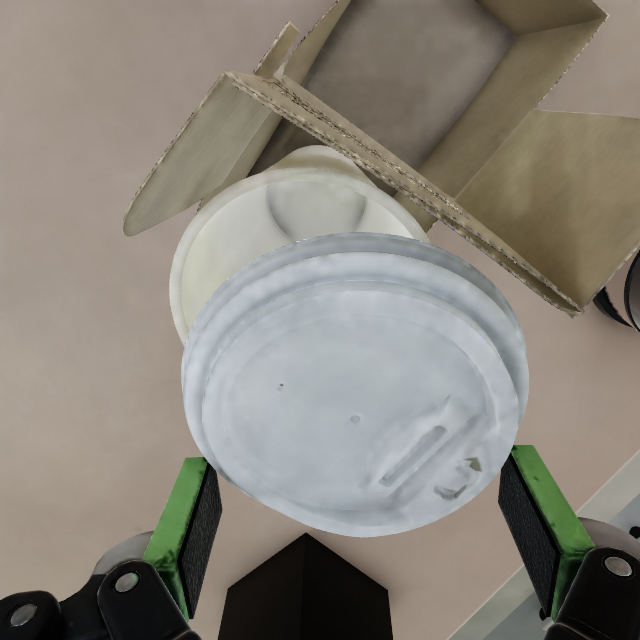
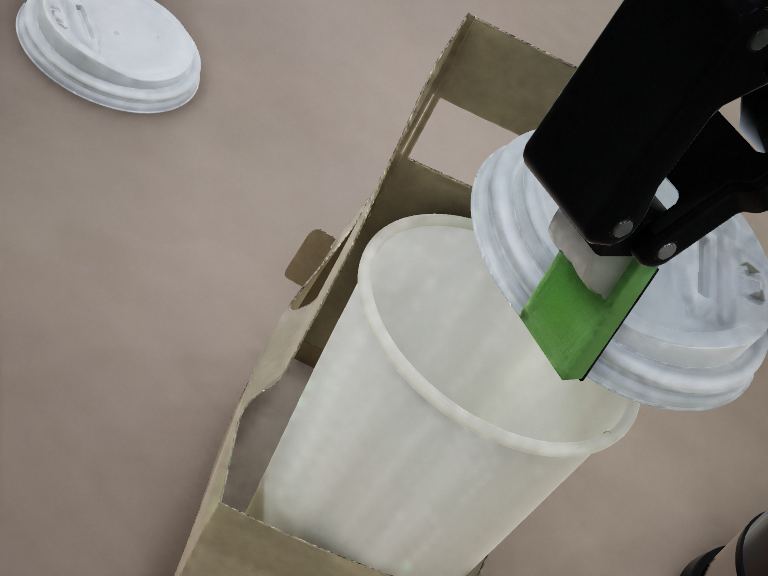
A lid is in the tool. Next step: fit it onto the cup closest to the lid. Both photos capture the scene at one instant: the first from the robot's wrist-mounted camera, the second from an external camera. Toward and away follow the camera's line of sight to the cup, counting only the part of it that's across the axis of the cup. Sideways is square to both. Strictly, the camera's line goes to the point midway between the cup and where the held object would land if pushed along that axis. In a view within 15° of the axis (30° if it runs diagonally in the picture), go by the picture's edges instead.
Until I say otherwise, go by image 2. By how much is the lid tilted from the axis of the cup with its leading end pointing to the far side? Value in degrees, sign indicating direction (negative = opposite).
3
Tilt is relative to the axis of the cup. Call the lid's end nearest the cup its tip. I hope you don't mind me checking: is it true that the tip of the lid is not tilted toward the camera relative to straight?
Yes
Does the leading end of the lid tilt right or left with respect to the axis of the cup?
Left
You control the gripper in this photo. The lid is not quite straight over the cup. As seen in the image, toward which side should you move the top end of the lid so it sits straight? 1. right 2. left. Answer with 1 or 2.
2
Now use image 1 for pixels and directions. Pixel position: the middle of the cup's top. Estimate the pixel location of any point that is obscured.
x=307, y=309
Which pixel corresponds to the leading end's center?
x=352, y=392
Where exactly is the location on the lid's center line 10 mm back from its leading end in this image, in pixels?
x=354, y=418
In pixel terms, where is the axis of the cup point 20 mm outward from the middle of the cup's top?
x=304, y=339
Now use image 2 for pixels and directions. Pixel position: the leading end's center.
x=618, y=269
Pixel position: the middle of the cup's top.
x=506, y=323
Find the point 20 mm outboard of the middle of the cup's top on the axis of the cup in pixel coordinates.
x=541, y=275
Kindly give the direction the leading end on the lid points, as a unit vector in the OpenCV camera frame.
[-0.47, 0.61, 0.64]
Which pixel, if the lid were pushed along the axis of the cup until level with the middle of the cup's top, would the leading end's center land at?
x=557, y=348
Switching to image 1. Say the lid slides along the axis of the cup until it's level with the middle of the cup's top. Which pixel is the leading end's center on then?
x=348, y=334
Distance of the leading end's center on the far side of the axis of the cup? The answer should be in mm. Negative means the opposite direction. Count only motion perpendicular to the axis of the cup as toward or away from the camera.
9.3
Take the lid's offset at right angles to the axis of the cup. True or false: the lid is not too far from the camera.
False
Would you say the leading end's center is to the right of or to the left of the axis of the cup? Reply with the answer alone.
Right
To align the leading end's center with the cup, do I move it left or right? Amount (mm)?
13.4 mm left
